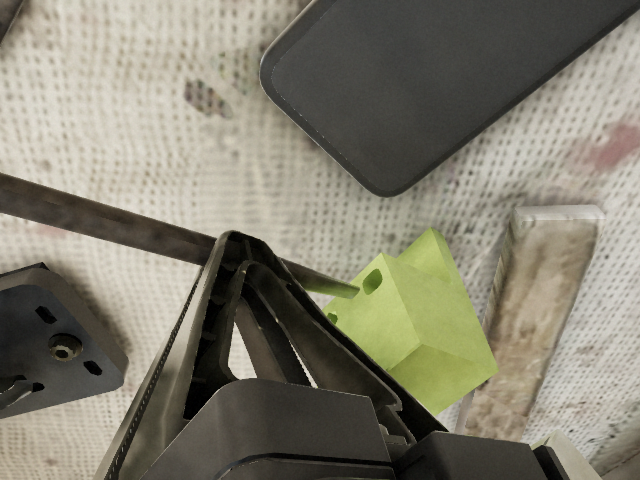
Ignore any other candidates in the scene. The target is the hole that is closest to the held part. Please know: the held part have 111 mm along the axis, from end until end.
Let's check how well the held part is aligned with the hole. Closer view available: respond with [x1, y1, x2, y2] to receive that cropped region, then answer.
[270, 240, 400, 370]
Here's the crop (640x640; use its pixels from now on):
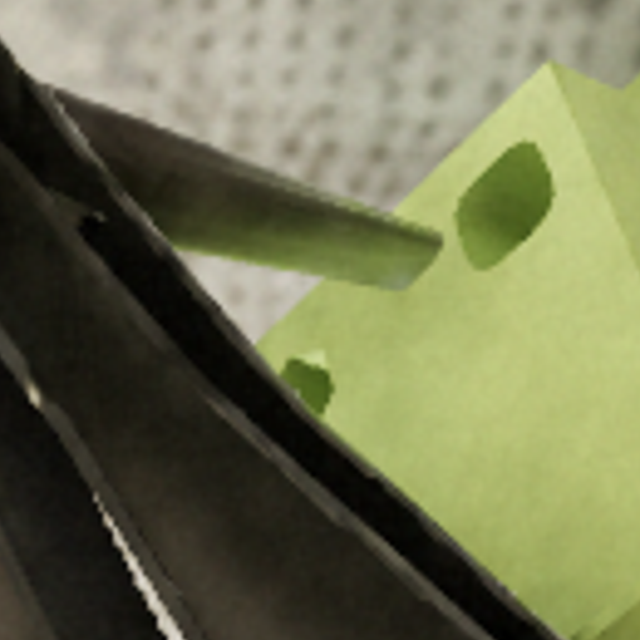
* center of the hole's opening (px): (503,205)
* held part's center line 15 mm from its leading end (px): (239,211)
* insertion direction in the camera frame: [0.76, 0.34, 0.56]
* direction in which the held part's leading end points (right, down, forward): [0.79, 0.27, 0.55]
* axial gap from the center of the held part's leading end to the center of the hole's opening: 2.5 mm
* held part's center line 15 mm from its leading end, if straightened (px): (246,194)
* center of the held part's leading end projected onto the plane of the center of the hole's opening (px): (446,272)
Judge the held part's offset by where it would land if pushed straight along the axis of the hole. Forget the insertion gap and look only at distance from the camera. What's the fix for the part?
Move it toward the camera.
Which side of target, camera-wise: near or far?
Far.
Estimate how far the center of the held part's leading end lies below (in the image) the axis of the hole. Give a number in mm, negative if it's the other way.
5.5
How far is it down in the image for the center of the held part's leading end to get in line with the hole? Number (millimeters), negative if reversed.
-5.5
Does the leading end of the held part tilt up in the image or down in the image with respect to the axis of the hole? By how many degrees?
4° up
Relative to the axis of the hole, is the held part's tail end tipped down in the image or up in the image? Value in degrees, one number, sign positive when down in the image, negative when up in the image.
4
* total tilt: 4°
